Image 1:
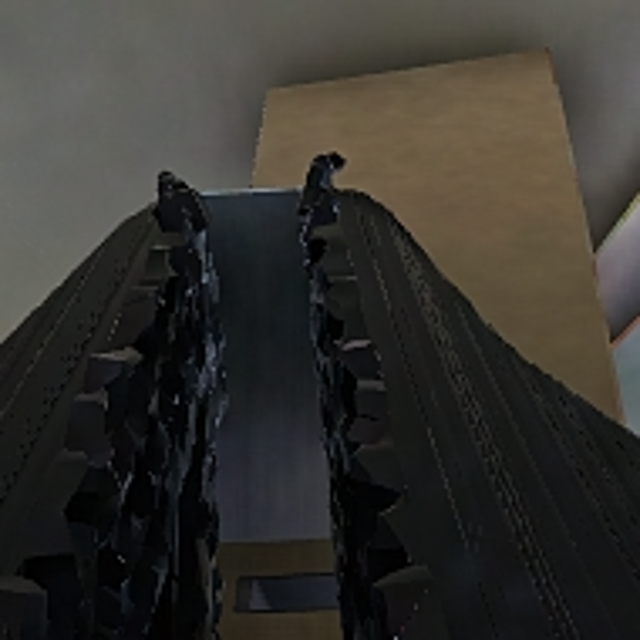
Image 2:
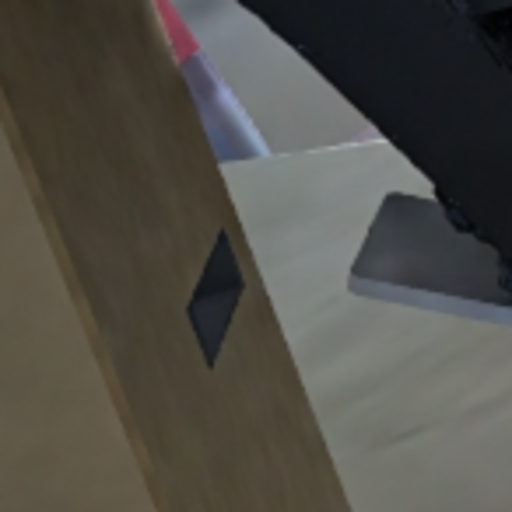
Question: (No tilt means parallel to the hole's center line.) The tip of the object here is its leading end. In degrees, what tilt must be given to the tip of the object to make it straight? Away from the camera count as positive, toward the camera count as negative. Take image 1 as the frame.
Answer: +26°
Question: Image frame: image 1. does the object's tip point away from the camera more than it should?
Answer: no
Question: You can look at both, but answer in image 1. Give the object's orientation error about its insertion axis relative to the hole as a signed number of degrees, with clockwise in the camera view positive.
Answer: -9°
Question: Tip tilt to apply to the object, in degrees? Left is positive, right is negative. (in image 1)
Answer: -15°
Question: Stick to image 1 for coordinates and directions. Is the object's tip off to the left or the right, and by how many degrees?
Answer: The left, 15°
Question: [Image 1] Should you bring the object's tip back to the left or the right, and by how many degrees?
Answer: The right, 15°
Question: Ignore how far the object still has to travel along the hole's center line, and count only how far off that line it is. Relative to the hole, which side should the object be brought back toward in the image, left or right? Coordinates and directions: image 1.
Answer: Right
